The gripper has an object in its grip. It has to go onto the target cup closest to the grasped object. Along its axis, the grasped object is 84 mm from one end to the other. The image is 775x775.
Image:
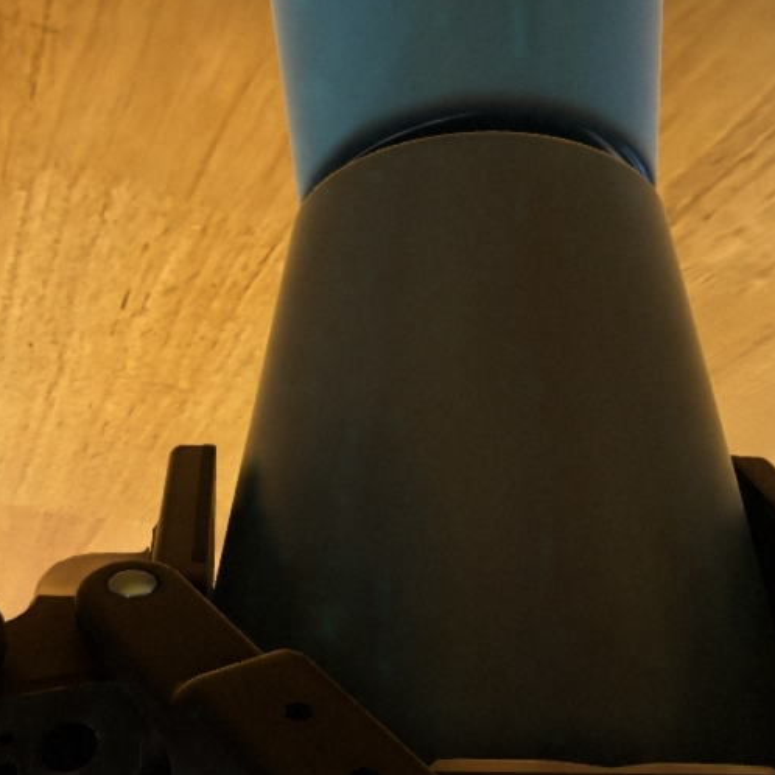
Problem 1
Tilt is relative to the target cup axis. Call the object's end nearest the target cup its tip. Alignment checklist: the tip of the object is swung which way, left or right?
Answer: right

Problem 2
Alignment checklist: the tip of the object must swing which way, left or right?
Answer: left

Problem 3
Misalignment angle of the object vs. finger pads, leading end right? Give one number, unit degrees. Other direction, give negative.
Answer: +2

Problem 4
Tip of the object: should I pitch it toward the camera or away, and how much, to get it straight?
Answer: Away, 6°

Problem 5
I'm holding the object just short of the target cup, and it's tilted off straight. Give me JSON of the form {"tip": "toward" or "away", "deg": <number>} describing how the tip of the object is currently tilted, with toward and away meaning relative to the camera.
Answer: {"tip": "toward", "deg": 6}

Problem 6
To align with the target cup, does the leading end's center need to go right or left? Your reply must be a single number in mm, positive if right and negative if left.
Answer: 0

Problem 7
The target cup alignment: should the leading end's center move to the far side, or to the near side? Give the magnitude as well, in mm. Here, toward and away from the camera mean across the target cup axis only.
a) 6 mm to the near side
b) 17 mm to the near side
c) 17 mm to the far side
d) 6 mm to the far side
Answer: d

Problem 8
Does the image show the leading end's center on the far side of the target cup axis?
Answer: No
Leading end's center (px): x=473, y=229
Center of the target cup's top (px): x=474, y=231
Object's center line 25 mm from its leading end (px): x=475, y=381
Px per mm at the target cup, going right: 6.4
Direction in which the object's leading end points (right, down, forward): [0.06, -0.93, 0.37]
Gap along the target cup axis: 4 mm
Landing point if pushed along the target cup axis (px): x=471, y=208
